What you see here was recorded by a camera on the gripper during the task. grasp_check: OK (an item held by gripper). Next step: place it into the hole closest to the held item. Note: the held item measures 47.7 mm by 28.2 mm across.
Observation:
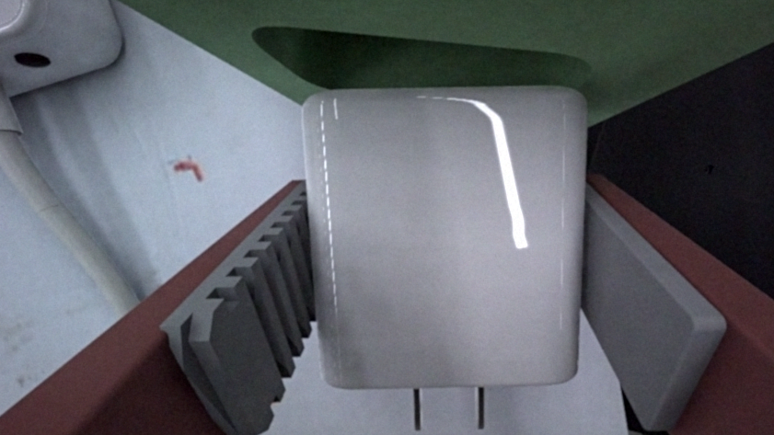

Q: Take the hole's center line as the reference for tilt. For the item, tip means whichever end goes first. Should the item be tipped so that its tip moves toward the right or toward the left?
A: Its tip should move toward the right.
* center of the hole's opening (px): (426, 78)
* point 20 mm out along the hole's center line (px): (417, 192)
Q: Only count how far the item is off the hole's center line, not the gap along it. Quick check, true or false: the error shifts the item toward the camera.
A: False
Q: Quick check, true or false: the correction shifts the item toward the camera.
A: True
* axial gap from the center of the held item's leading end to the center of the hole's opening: 4 mm
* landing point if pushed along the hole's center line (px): (445, 85)
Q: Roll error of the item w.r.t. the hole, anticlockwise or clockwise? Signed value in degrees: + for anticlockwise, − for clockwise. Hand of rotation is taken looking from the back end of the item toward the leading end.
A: -1
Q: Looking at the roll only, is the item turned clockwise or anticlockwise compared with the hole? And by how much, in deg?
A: clockwise, 1 degree
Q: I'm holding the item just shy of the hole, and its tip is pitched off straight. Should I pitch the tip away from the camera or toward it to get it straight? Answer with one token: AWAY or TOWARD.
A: TOWARD
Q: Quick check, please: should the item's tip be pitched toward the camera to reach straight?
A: Yes
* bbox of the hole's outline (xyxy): [252, 26, 592, 109]
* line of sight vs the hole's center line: 74 degrees
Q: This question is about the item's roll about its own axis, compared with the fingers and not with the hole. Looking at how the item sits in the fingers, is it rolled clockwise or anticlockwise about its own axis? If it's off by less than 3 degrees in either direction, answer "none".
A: none
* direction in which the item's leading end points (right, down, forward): [-0.02, -0.99, -0.14]
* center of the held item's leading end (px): (443, 106)
